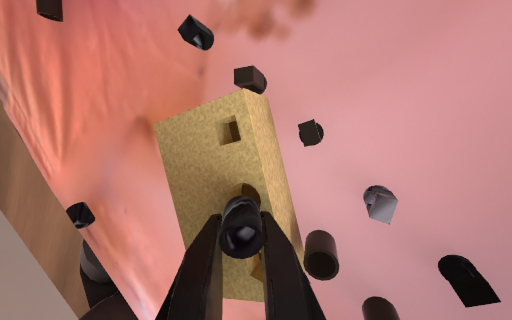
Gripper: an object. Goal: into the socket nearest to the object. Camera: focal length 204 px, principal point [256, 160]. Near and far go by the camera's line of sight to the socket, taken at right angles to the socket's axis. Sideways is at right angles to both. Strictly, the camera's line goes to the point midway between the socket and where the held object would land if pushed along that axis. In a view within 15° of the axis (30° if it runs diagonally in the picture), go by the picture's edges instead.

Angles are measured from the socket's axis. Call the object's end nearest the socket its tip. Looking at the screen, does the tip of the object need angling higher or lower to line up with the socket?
Lower
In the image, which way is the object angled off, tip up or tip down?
Tip up
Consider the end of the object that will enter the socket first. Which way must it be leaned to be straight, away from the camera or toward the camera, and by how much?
Toward the camera, 13°
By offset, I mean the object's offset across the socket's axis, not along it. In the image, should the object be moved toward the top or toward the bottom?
Top
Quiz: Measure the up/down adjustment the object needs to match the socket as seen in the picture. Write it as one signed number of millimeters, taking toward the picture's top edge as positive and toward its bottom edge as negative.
+2.0 mm
